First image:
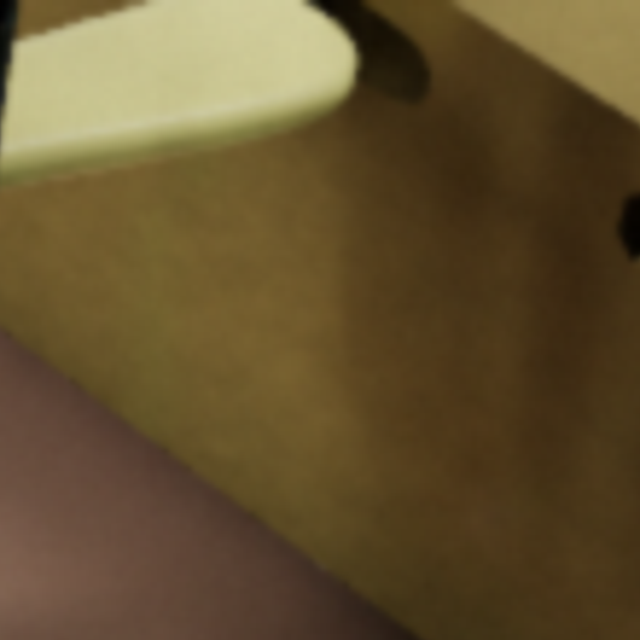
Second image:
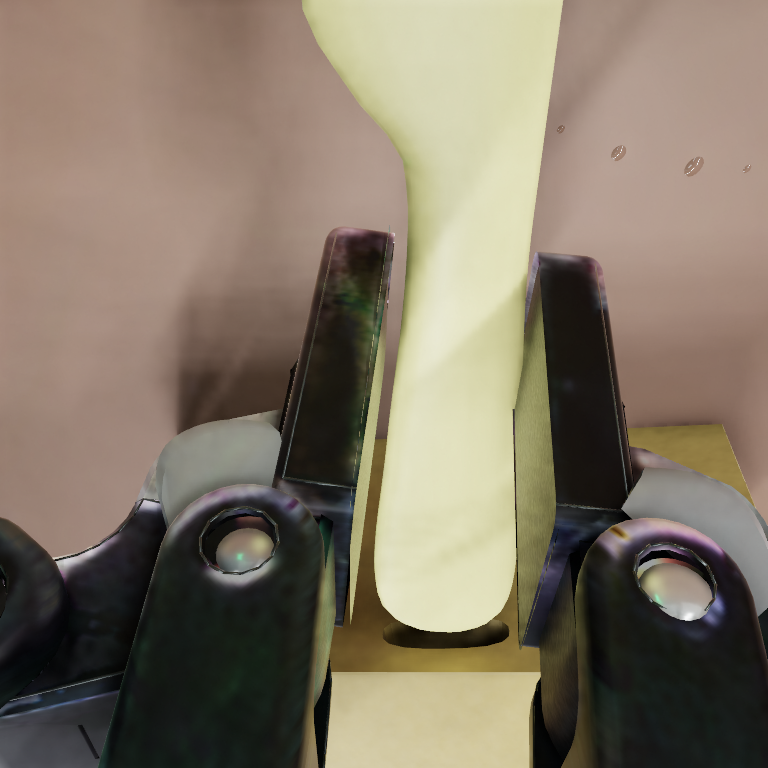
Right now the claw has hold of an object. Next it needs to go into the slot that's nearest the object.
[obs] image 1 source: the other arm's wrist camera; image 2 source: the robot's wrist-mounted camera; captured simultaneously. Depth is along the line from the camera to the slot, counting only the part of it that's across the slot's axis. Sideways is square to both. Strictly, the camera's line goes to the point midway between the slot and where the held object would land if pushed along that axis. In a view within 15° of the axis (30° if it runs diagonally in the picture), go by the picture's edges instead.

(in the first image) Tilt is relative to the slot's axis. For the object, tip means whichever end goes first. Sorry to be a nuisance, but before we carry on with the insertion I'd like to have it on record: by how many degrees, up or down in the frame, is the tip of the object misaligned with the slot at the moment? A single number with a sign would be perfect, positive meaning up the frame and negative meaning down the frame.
-11°
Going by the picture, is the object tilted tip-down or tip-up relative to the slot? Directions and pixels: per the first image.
tip-down
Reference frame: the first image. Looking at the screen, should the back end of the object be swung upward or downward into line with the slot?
downward
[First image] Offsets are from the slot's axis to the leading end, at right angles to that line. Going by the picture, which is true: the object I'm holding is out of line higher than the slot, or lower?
higher
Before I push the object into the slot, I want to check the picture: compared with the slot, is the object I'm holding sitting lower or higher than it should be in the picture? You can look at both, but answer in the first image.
higher
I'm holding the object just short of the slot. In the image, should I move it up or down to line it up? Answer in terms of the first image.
down
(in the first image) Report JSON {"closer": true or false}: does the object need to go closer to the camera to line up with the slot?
{"closer": false}
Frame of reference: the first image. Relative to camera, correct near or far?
Far
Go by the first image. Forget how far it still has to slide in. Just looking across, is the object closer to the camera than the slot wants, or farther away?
closer
